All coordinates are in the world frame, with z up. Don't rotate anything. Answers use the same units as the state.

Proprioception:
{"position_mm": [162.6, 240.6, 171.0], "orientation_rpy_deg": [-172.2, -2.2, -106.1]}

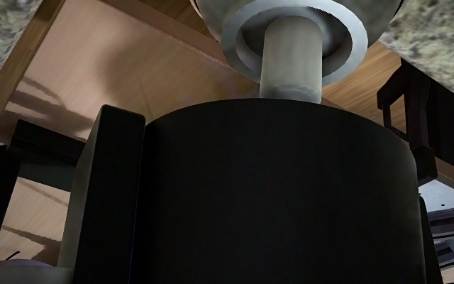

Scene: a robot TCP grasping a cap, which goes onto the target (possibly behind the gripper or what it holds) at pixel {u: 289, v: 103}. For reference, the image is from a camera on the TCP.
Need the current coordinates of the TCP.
[162.6, 240.6, 171.0]
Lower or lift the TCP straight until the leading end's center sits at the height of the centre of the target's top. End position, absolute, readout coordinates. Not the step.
[162.6, 240.6, 156.9]
